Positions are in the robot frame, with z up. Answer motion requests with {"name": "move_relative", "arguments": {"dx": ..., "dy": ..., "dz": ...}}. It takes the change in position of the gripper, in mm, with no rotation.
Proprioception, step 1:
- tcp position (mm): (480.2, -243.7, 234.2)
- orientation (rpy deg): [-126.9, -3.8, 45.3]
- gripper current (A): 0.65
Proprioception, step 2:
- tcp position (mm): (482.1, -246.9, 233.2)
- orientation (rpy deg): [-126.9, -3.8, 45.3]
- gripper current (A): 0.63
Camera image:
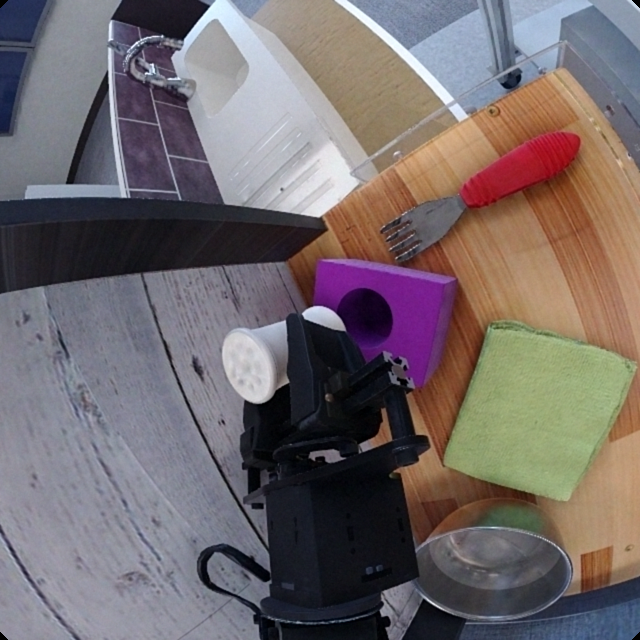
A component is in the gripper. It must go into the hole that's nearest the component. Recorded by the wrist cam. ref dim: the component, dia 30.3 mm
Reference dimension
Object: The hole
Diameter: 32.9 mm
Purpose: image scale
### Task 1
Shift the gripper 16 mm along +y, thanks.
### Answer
{"name": "move_relative", "arguments": {"dx": 0.0, "dy": 16.0, "dz": 0.0}}
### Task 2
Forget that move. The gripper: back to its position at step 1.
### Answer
{"name": "move_relative", "arguments": {"dx": -1.9, "dy": 3.2, "dz": 1.0}}
